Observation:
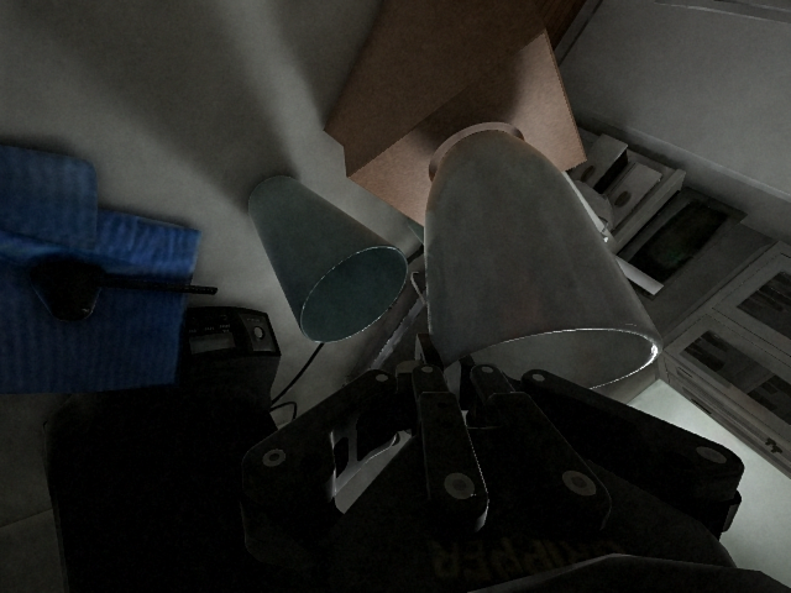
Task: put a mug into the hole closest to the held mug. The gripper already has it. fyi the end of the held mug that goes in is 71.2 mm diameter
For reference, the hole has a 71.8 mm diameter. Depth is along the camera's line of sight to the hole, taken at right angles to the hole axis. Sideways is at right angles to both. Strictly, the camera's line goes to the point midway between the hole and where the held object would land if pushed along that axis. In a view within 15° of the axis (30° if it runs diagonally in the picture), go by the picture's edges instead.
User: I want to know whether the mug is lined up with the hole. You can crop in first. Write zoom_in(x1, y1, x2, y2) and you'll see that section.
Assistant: zoom_in(250, 10, 680, 440)
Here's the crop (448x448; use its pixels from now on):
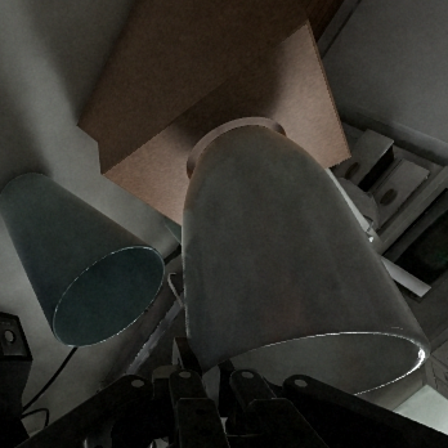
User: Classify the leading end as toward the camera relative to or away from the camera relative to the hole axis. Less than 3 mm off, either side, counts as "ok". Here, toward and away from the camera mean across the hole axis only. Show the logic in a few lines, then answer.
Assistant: Leading end at (240, 168), hole at (235, 159)
Gap along the axis ≈ 17.5 mm
Pushed straight in, it lands at (234, 148)
Its miss has a component of 10.3 px toward the camera
Scale that way ≈ 0.95 px/mm
Offset = 10.3 / 0.95 = 10.8 mm
=> Toward
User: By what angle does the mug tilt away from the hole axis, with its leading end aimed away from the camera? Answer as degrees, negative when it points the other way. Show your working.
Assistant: If it were straight, the mug would be seen about 53° from end-on
It's seen about 40° from end-on
Its back end leans 53 - 40 = 13° toward the camera, so its leading end points away from the camera
=> 13
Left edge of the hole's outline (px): (188, 177)
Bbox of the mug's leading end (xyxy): [194, 124, 287, 204]
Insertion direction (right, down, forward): [-0.13, -0.93, 0.34]
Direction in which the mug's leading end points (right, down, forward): [-0.04, -0.84, 0.53]
